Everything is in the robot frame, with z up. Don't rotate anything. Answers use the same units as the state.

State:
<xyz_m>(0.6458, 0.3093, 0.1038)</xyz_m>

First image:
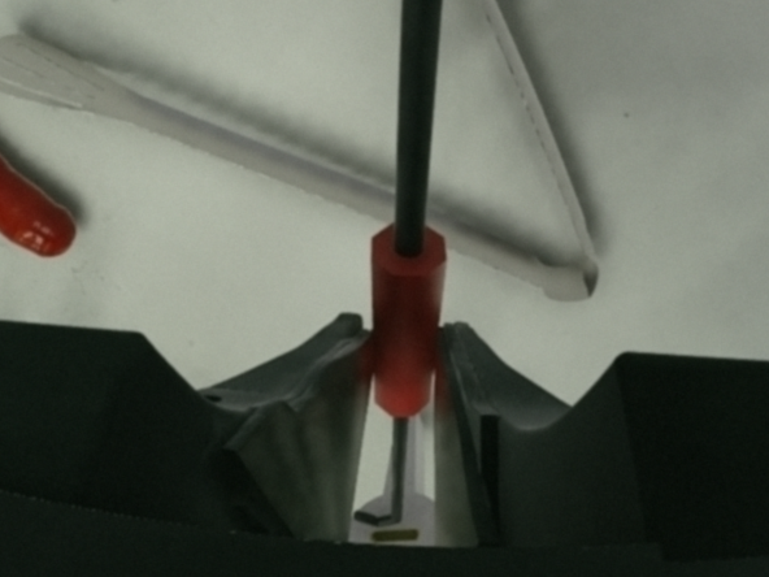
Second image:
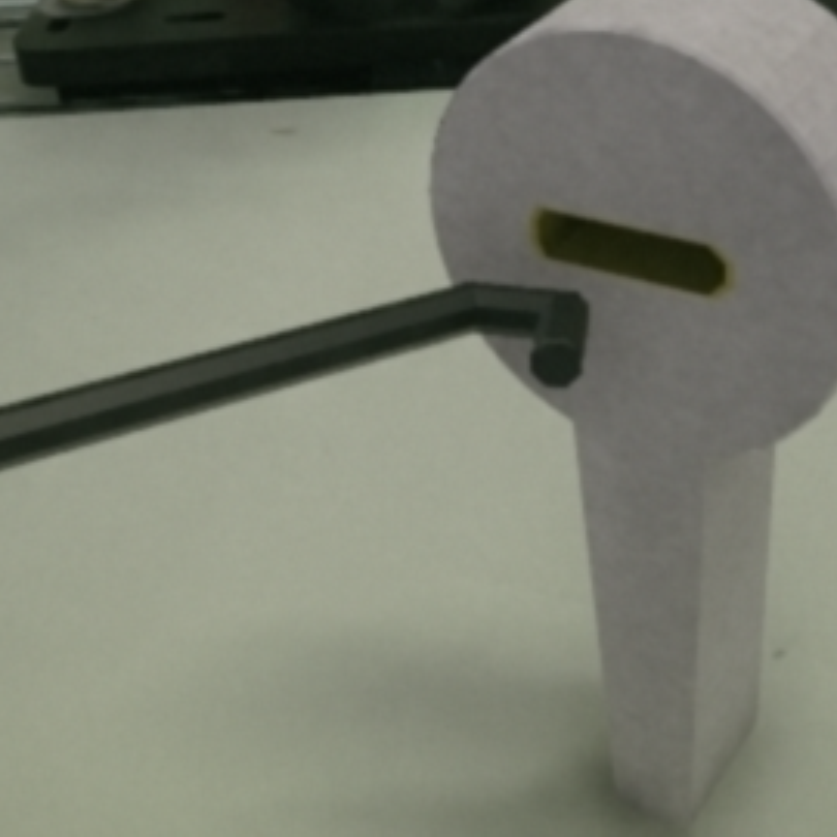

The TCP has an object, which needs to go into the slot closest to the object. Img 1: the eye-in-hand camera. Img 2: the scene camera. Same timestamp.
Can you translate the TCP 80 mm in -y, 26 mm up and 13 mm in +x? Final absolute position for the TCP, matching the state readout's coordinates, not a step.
(0.6588, 0.2293, 0.1298)
